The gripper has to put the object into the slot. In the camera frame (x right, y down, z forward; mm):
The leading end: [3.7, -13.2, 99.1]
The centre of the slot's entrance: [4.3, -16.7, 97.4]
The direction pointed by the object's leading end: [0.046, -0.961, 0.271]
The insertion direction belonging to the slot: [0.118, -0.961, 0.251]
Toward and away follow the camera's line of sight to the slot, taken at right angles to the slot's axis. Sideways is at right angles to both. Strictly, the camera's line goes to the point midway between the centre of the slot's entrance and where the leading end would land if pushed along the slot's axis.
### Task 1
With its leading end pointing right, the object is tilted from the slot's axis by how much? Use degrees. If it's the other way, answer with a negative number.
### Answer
-4
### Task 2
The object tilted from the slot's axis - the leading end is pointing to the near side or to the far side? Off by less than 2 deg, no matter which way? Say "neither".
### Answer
neither
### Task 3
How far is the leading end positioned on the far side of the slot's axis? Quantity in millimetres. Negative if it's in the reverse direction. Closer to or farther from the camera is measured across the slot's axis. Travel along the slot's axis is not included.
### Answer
2.5
